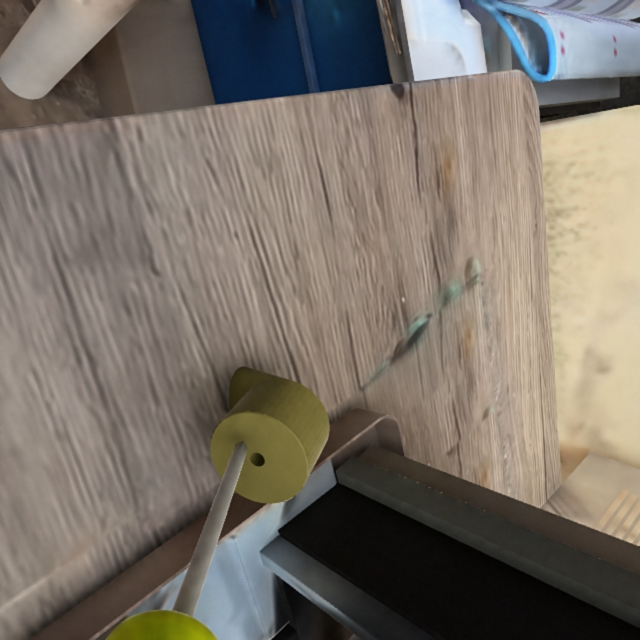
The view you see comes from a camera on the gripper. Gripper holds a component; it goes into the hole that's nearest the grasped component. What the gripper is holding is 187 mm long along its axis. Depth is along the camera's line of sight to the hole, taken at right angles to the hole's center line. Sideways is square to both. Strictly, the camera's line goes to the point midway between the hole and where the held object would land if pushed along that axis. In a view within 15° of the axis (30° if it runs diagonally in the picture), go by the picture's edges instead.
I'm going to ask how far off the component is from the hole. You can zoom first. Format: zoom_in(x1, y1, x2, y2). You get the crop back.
zoom_in(170, 390, 280, 500)
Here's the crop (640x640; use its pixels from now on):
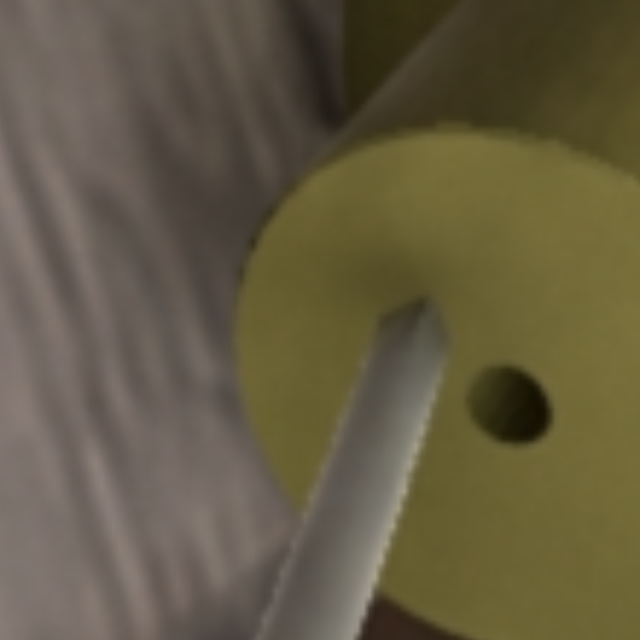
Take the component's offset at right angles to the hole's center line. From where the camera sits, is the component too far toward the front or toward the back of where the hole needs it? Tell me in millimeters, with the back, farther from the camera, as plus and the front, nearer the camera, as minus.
-3.7 mm
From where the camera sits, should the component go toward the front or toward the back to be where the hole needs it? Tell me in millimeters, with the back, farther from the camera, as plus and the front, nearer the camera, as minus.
+3.7 mm
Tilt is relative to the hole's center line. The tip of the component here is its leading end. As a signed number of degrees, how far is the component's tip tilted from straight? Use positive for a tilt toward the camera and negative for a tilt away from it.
-16°
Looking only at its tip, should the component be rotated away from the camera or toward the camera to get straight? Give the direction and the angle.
Toward the camera, 16°
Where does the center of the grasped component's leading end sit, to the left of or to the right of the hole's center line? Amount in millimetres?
left, 8.4 mm
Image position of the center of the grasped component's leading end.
[425, 302]
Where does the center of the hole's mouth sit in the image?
[508, 405]
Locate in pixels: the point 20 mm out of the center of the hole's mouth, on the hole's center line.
[378, 590]
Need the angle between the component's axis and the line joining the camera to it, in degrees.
26°
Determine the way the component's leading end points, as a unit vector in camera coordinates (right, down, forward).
[0.01, -0.20, 0.98]
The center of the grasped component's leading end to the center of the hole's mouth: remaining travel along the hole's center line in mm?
1.2 mm
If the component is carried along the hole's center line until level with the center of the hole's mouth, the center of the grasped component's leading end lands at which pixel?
[433, 293]
